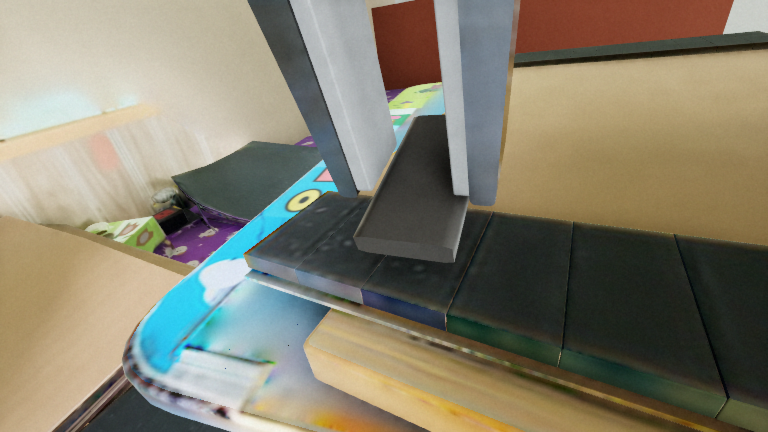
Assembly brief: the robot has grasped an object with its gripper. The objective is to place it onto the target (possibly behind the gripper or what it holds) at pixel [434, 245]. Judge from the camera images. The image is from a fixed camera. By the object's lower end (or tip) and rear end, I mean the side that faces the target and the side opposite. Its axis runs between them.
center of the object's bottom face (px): x=431, y=182
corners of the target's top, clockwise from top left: x=427, y=202, x=494, y=210, x=446, y=315, x=358, y=290
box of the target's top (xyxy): [358, 202, 494, 315]
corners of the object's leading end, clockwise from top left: x=416, y=130, x=486, y=129, x=454, y=264, x=359, y=251
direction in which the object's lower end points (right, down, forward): [0.23, 0.69, 0.68]
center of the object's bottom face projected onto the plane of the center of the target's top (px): x=435, y=245
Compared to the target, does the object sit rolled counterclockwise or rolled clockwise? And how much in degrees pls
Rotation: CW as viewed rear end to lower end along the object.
counterclockwise, 6.2 degrees
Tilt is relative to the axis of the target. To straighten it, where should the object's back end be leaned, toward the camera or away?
It should be leaned away from the camera.
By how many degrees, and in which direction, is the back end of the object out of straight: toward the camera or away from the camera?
14.4°, toward the camera
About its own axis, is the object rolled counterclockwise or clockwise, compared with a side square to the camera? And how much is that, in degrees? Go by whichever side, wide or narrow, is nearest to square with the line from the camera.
clockwise, 19.8 degrees
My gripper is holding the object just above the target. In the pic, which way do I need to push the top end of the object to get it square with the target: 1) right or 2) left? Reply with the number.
1
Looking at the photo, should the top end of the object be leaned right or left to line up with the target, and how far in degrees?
Right, 4.2°
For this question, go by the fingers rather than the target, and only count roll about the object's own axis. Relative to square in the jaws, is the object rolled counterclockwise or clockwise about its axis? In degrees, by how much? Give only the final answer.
0.0 degrees
